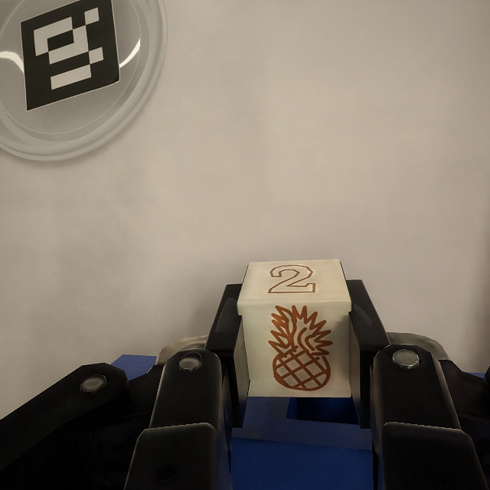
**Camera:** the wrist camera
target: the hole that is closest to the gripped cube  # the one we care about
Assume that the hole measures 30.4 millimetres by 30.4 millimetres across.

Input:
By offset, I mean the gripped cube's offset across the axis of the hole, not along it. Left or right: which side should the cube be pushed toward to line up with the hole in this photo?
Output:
right

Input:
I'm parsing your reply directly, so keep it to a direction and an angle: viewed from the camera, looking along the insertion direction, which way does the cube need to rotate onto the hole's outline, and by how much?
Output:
clockwise 5°

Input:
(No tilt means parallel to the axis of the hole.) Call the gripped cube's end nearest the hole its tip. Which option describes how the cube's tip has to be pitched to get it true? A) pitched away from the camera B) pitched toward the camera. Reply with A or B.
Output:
B

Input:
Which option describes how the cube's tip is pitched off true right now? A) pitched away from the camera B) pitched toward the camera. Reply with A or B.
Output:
A

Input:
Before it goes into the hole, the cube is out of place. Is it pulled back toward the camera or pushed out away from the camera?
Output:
Pulled back

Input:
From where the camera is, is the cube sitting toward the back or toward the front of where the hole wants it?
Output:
front

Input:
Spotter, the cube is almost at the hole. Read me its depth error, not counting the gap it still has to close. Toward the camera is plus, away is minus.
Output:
+3.0 mm
